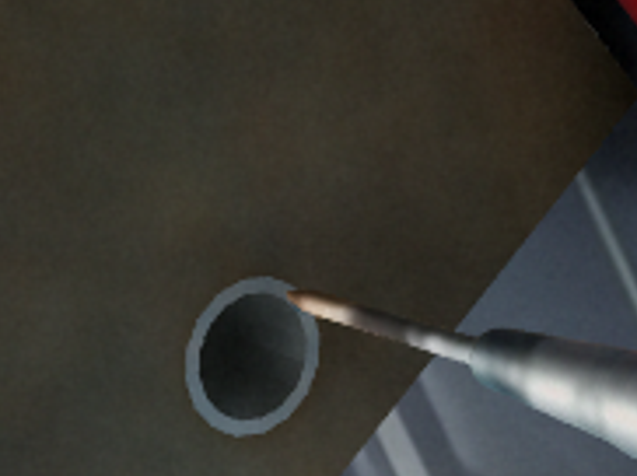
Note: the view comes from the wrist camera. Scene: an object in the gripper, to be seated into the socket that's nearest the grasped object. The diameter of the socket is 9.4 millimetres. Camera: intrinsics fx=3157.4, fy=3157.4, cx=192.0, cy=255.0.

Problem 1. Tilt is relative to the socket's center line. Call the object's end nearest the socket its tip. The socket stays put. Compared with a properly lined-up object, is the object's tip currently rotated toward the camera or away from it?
The tip is rotated 3° away from the camera.
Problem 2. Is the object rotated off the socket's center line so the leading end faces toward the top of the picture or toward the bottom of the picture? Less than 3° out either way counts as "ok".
ok
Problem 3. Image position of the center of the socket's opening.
(253, 356)
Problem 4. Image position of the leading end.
(288, 294)
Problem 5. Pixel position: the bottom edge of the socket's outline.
(231, 419)
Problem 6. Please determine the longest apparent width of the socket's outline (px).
132
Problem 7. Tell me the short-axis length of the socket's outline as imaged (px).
104
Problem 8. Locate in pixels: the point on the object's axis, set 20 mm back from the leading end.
(451, 343)
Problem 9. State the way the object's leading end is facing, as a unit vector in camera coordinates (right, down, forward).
[-0.52, -0.15, 0.84]
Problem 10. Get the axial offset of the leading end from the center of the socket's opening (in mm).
2.0
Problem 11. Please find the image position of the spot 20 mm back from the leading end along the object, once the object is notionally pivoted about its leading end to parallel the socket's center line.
(460, 352)
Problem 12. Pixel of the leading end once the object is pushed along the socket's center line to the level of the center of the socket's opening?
(272, 288)
